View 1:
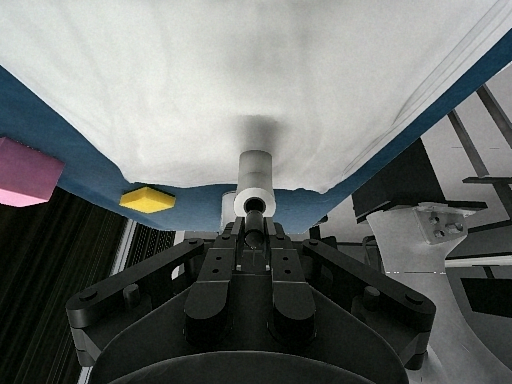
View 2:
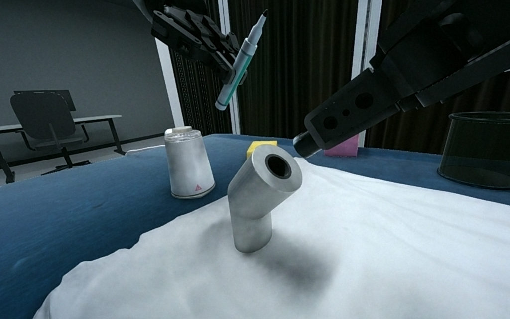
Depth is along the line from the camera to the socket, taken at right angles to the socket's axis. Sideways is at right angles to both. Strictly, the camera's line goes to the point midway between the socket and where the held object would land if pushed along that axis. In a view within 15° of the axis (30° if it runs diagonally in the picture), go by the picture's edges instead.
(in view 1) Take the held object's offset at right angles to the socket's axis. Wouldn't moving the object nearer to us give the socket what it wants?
No
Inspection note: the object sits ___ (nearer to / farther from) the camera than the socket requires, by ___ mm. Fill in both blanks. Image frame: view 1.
Nearer to, 2.5 mm
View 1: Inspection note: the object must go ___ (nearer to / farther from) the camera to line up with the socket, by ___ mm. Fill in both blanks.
Farther from, 2.5 mm
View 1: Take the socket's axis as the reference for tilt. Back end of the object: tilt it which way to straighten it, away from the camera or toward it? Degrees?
Away from the camera, 12°
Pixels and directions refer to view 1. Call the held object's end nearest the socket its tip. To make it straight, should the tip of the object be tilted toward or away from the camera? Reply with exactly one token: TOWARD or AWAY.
TOWARD
